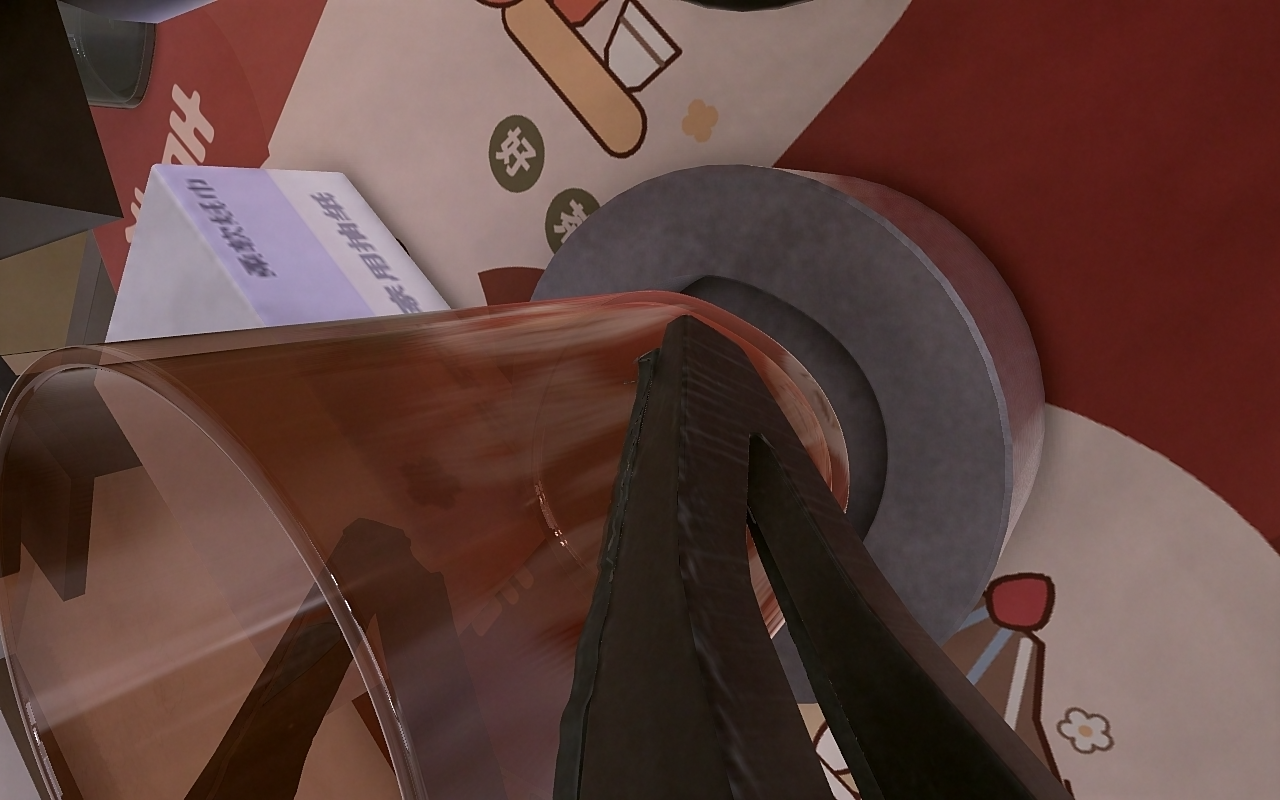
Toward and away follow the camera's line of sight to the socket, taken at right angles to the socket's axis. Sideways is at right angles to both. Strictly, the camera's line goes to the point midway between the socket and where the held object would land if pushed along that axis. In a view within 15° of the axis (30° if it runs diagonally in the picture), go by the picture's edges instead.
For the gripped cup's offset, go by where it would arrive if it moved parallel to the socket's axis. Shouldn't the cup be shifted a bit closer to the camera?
Yes

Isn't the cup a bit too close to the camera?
No
